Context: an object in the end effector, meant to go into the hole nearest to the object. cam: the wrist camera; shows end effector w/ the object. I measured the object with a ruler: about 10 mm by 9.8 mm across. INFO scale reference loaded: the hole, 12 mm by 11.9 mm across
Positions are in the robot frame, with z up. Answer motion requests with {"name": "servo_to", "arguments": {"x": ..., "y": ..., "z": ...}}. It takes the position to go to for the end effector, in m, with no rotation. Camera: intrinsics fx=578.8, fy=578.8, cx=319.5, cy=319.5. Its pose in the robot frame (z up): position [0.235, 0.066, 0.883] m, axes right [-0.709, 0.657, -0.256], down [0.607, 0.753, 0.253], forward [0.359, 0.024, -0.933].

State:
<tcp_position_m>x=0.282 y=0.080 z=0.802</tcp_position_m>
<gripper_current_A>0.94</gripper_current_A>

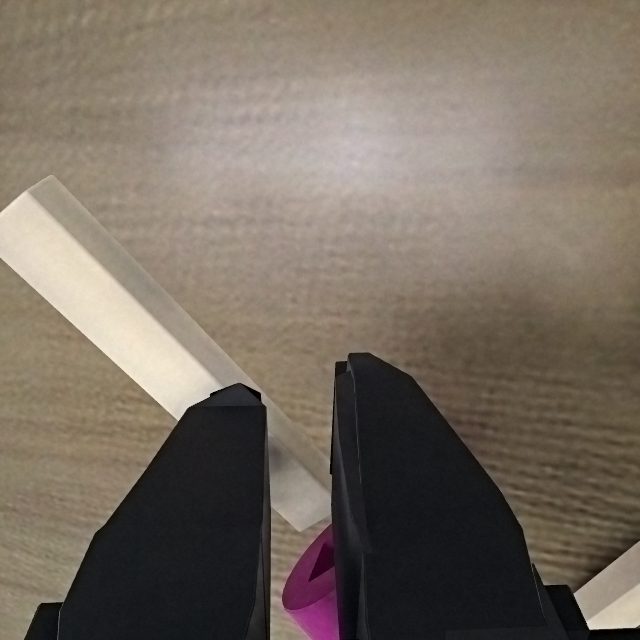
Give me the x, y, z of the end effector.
x=0.282 y=0.080 z=0.802
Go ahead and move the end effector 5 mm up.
{"name": "servo_to", "arguments": {"x": 0.282, "y": 0.080, "z": 0.807}}
